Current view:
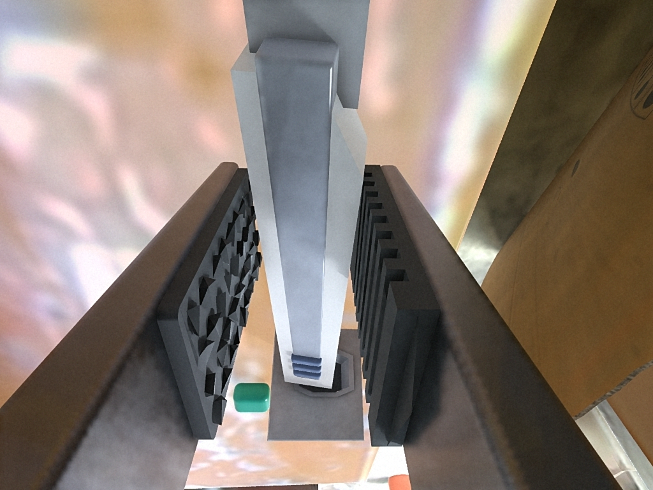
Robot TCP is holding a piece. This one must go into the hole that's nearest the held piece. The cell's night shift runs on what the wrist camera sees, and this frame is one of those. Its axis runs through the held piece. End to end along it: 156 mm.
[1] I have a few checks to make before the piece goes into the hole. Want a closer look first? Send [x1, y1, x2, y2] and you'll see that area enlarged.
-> [240, 280, 370, 410]
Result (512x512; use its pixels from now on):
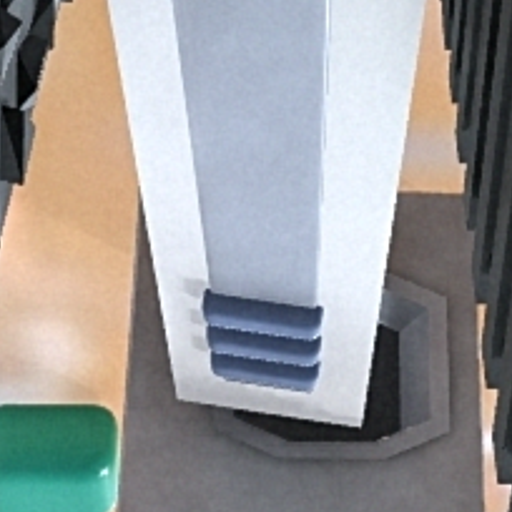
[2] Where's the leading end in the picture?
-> x=277, y=363
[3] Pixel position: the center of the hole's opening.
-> x=333, y=361
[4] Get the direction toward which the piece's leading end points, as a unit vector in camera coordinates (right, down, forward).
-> [-0.03, 0.61, 0.79]
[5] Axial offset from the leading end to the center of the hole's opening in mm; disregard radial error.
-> Can't tell exactly when looking along the axis: about 0 to 13 mm. A side view would help.
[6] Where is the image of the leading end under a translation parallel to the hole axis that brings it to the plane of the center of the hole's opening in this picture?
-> x=274, y=367
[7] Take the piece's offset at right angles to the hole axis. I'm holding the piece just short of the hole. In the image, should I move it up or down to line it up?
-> up
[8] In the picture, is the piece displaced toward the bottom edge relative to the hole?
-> Yes
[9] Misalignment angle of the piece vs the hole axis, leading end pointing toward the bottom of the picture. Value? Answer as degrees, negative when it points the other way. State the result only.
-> 12
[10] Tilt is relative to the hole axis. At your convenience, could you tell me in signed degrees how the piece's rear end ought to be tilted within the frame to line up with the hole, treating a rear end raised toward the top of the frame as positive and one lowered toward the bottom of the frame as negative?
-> -12°
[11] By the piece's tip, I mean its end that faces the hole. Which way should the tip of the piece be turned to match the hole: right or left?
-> Left
